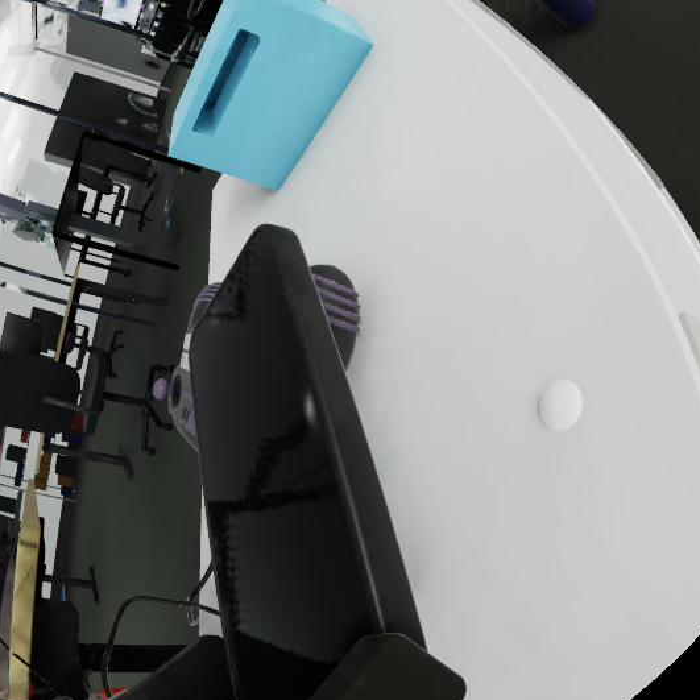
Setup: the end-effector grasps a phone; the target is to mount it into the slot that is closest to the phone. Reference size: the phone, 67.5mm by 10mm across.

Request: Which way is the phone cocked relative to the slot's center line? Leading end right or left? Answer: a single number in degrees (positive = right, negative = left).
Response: -6
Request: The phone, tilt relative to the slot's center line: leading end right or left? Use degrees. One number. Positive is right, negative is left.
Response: -6
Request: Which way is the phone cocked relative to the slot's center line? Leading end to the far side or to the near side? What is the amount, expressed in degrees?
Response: far side, 4°
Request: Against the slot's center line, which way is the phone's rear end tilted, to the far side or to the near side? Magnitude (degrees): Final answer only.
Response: near side, 4°
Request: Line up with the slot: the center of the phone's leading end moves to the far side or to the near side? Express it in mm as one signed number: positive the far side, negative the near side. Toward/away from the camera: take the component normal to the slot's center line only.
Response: 0.4
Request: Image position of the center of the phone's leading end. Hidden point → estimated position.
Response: [232, 286]
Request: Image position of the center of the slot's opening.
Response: [224, 86]
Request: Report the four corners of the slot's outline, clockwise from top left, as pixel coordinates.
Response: [239, 27], [262, 37], [212, 137], [191, 130]
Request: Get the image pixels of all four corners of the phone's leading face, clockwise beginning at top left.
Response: [257, 220], [285, 226], [213, 335], [189, 332]
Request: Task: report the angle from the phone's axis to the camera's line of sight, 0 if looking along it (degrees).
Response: 51°
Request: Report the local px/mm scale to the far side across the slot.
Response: 1.6
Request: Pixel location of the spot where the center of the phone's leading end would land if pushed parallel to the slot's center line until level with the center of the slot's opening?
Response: [224, 85]
